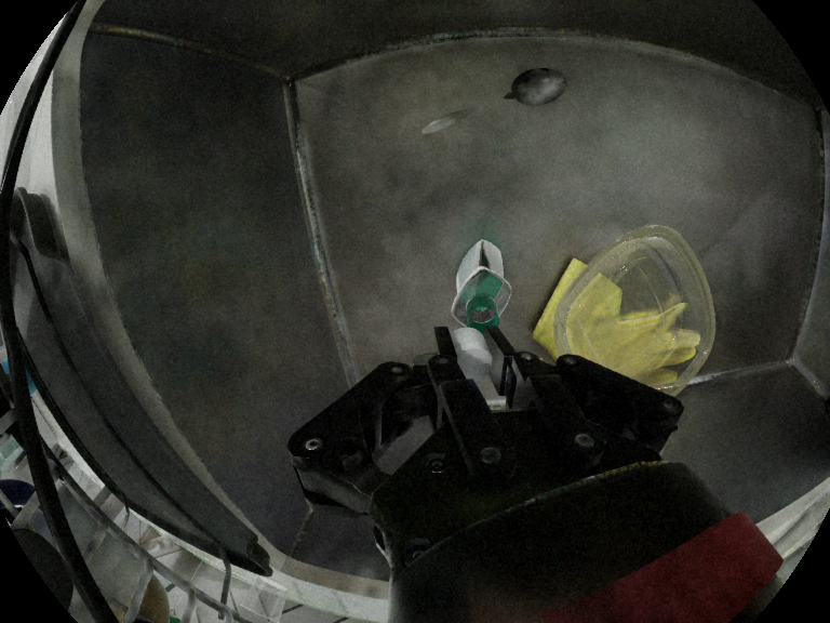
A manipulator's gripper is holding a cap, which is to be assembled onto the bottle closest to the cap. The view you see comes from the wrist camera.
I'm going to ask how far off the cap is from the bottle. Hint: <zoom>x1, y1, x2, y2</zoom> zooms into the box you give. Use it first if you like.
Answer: <zoom>390, 290, 520, 420</zoom>
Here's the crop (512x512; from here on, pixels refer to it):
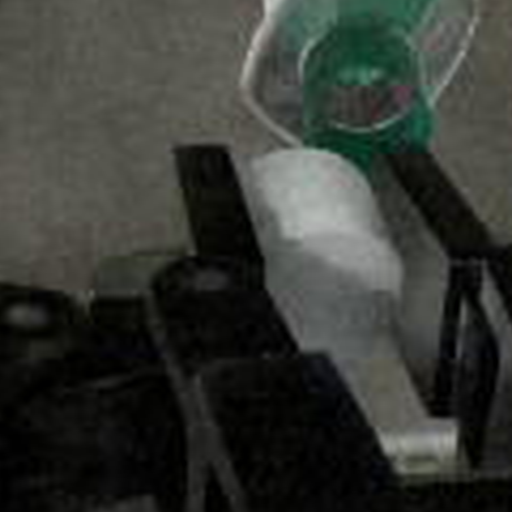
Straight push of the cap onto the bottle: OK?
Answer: Not yet. Swing the cap's tail end 13 degrees left and 4 degrees toward the camera, pivoting on its leading end. Shift the cap 10 mm right and 3 mm toward the camera. Then guide it straight on.
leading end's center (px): [292, 219]
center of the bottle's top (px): [363, 124]
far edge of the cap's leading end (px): [291, 285]
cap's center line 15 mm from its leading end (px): [314, 285]
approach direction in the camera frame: [0.17, -0.42, 0.89]
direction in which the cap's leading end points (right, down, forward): [-0.06, -0.47, 0.88]
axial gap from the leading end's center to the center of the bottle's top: 23 mm
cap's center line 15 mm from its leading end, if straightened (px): [288, 279]
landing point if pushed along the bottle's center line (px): [296, 141]
